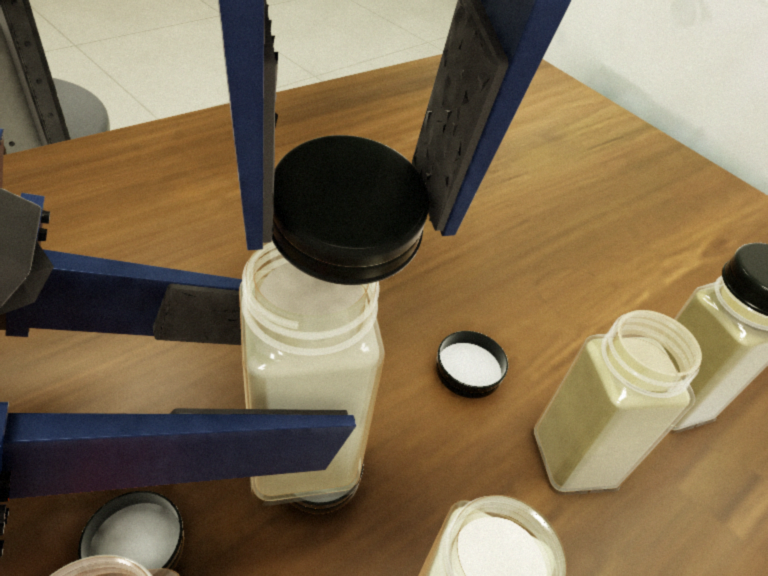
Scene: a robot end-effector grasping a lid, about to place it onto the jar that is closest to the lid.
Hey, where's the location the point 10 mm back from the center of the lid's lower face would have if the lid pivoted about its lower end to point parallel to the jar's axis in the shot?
(348, 191)
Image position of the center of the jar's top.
(312, 269)
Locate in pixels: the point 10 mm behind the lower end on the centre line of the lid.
(350, 195)
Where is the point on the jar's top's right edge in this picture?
(377, 274)
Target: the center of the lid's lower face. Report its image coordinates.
(346, 221)
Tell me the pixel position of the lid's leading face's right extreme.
(422, 229)
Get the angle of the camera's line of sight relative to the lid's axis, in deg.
40
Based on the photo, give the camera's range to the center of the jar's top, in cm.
16.1 cm
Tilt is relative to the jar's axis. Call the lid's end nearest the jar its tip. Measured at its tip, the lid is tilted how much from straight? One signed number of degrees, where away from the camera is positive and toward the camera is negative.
+10°
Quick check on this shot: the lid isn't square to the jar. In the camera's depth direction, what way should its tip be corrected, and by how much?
Toward the camera, 10°
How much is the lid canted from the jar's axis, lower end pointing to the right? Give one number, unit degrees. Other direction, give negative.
-2
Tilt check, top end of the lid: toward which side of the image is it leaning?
Right
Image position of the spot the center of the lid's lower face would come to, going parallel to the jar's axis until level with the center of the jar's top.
(342, 256)
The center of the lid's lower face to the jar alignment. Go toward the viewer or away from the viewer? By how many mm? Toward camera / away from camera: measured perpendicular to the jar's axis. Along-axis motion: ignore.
6.3 mm toward
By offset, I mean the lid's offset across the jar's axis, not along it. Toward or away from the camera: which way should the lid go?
Toward the camera
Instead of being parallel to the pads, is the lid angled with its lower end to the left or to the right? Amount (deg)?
1° right
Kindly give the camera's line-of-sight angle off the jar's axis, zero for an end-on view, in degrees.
45
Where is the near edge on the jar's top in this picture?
(307, 319)
